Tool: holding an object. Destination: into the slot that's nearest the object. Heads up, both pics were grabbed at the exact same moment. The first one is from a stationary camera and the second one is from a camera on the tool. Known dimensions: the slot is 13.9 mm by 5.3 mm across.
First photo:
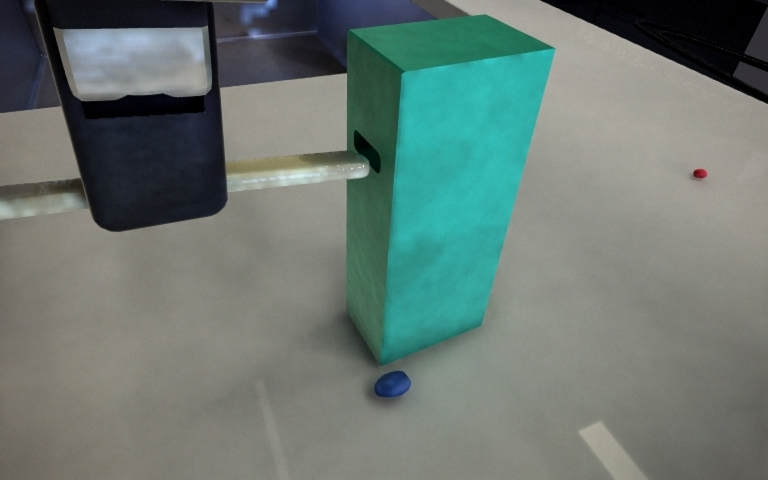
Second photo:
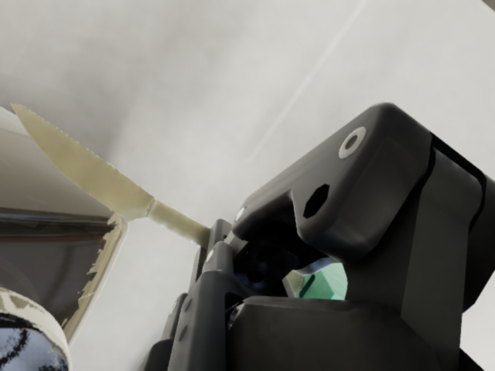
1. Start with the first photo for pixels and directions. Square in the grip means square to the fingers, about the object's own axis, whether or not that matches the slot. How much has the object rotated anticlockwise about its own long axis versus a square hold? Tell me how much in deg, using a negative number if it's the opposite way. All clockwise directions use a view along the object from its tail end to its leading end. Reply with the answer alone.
+13
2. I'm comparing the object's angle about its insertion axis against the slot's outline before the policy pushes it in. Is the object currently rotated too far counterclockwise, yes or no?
Yes.
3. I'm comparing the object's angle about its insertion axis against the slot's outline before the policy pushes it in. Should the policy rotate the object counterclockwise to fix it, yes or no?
No.
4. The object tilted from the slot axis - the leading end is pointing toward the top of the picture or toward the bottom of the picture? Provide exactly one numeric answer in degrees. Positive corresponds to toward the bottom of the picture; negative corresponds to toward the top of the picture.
+6
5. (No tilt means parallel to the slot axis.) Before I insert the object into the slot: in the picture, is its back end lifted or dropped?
Lifted
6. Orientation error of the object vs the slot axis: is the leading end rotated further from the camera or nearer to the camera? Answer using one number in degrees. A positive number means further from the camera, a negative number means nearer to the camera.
+2
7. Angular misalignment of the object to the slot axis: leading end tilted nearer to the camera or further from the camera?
further
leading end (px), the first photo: (365, 162)
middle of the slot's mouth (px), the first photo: (366, 151)
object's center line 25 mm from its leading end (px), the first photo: (254, 173)
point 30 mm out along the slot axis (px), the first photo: (234, 180)
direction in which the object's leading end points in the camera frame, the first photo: [0.89, -0.16, 0.43]
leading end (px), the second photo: (301, 288)
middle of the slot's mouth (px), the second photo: (307, 286)
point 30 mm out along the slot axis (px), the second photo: (254, 256)
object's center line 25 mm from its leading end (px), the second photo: (260, 264)
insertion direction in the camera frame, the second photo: [0.86, 0.51, 0.09]
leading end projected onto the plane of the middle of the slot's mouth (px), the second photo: (303, 289)
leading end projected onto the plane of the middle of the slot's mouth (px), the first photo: (371, 160)
